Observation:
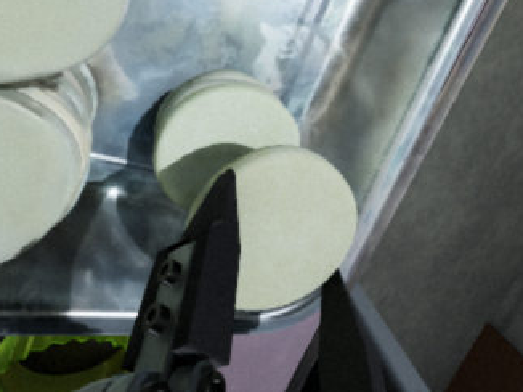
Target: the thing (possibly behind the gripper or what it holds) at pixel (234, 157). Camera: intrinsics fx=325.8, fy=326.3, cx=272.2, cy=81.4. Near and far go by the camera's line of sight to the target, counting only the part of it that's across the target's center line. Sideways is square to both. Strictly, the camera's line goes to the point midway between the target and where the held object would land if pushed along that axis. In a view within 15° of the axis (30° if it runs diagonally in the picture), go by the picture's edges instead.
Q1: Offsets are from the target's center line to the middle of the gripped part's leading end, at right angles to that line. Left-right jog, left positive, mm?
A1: 1.8 mm

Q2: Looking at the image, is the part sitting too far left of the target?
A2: No

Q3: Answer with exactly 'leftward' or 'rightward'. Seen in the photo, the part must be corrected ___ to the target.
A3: leftward

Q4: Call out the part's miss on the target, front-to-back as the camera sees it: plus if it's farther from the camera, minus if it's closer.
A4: +17.2 mm

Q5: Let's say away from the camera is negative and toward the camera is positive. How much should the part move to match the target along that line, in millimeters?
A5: +17.2 mm
